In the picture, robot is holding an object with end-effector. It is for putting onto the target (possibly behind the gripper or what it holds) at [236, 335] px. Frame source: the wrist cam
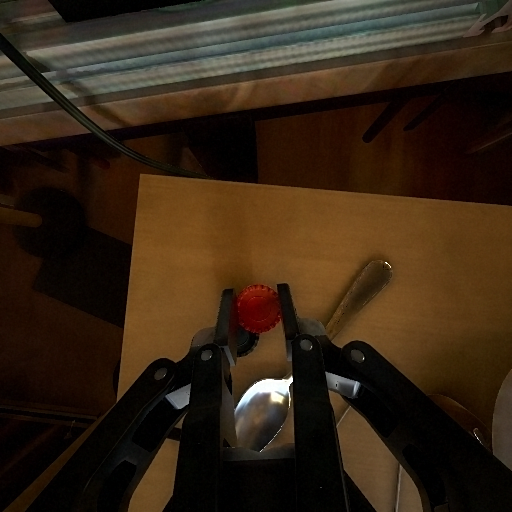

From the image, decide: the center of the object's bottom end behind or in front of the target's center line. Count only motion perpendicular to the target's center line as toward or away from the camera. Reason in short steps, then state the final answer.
Leading end at (258, 307), target at (236, 335)
Gap along the axis ≈ 3.2 mm
Pushed straight on, it lands at (258, 305)
Its miss has a component of 33.6 px toward the viewer
Scale that way ≈ 1.43 px/mm
Offset = 33.6 / 1.43 = 23.5 mm
Answer: in front
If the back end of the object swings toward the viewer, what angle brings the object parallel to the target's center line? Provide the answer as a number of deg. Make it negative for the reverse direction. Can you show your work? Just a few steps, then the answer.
If it were straight, the object would be seen about 15° from end-on
It's seen about 15° from end-on
Its back end leans 15 - 15 = 0°
Answer: 0
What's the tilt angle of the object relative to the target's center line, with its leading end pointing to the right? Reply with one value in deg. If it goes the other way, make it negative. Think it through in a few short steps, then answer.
Leading end at (258, 307)
10 mm back along its center line: (258, 311)
If it were straight, that would be at (258, 311)
The difference has a component of 0.4 px to the left
At about 1.59 px/mm, that's 0.4 / 1.59 = 0.3 mm
Its back end leans asin(0.3 / 10) = 2° that way, so its leading end points to the right
Answer: 2
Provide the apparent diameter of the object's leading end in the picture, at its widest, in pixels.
47 px
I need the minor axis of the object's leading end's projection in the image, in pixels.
46 px
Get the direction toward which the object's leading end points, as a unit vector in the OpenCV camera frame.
[0.06, 0.00, 1.00]
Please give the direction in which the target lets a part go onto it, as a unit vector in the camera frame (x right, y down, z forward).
[0.03, 0.01, 1.00]
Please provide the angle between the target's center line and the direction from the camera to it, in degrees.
24°
